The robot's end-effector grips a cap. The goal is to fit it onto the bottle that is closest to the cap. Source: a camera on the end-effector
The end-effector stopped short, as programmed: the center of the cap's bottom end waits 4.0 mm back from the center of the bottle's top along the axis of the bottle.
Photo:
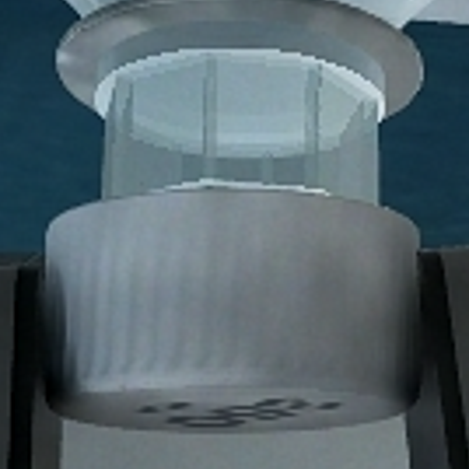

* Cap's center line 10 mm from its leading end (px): (234, 356)
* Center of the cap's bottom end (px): (236, 233)
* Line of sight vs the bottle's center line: 71 degrees

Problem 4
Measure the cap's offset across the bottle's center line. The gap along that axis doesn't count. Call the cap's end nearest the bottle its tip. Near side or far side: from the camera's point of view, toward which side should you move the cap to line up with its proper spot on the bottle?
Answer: Far side

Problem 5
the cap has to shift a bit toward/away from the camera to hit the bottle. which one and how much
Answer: away, 10 mm
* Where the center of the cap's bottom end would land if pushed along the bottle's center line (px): (237, 187)

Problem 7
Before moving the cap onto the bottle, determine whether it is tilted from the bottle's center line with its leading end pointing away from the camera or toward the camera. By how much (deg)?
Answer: Toward, 5 degrees
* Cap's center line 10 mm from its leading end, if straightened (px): (233, 353)
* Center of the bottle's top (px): (238, 227)
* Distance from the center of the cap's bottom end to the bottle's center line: 10 mm
